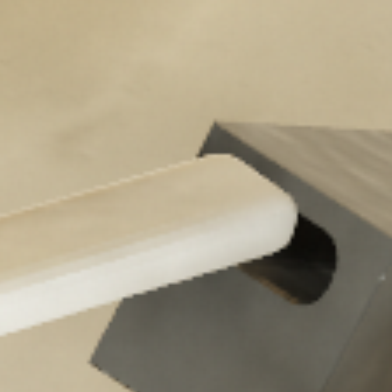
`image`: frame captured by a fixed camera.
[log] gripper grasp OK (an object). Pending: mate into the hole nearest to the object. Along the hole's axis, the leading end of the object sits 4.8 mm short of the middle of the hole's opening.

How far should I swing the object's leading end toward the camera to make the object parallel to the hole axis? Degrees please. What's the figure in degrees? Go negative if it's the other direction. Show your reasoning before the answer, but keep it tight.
Leading end at (262, 197)
30 mm back along its center line: (100, 249)
If it were straight, that would be at (150, 192)
The difference has a component of 54.3 px away from the camera
At about 7.48 px/mm, that's 54.3 / 7.48 = 7.3 mm
Its back end leans asin(7.3 / 30) = 14° that way, so its leading end points toward the camera
Final answer: -14
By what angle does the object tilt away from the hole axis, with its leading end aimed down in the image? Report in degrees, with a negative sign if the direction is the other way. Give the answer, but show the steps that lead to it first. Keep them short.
Leading end at (262, 197)
30 mm back along its center line: (100, 249)
If it were straight, that would be at (150, 192)
The difference has a component of 59.0 px down in the image
At about 8.4 px/mm, that's 59.0 / 8.4 = 7.0 mm
Its back end leans asin(7.0 / 30) = 13° that way, so its leading end points up in the image
Final answer: -13
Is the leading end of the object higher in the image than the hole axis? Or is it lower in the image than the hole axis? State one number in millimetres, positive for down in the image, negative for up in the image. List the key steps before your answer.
Leading end at (262, 197), hole at (279, 248)
Gap along the axis ≈ 4.8 mm
Pushed straight in, it lands at (279, 198)
Its miss has a component of 50.1 px up in the image
Scale that way ≈ 8.17 px/mm
Offset = 50.1 / 8.17 = 6.1 mm
Final answer: -6.1
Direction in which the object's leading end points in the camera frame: [0.62, -0.22, 0.75]
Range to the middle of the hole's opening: 107.8 cm
